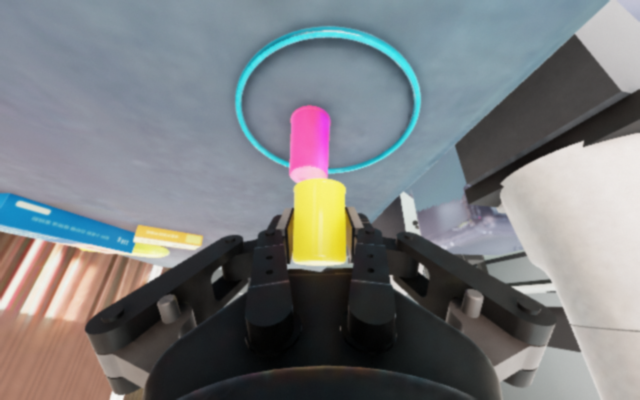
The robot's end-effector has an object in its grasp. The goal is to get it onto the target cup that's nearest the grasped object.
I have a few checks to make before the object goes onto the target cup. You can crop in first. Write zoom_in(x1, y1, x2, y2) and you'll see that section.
zoom_in(190, 80, 370, 260)
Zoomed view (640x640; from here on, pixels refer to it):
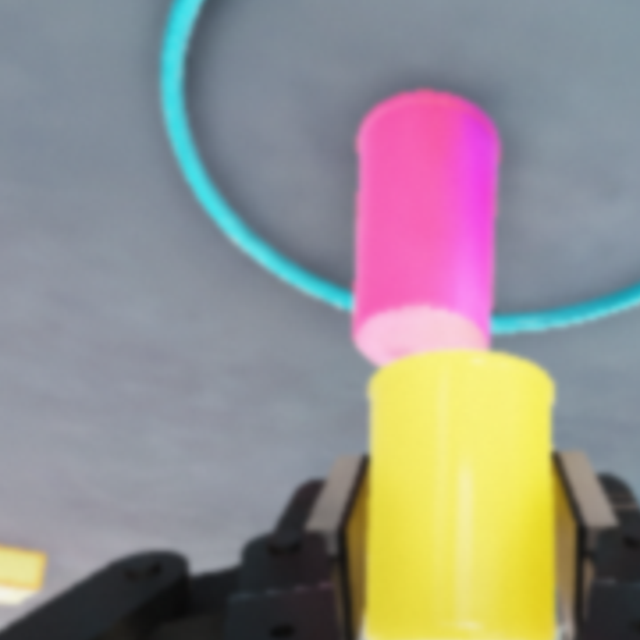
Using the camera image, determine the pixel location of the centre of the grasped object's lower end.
(461, 390)
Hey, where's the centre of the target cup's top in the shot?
(421, 346)
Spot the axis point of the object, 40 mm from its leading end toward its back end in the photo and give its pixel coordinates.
(460, 588)
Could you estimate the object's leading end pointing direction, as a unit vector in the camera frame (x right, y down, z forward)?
[0.00, -0.93, 0.36]
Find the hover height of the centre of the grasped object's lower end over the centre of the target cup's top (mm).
9 mm
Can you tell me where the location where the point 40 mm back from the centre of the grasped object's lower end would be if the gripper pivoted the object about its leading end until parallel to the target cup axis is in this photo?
(458, 585)
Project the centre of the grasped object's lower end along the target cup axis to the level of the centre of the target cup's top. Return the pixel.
(461, 350)
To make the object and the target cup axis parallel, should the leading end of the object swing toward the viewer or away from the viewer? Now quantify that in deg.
Away, 4°
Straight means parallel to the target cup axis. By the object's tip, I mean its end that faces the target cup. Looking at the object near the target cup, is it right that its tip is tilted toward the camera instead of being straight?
Yes
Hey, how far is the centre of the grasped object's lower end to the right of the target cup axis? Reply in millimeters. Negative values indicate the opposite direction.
8
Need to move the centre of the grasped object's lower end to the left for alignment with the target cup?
Yes
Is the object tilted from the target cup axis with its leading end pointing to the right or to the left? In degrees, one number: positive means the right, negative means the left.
-1
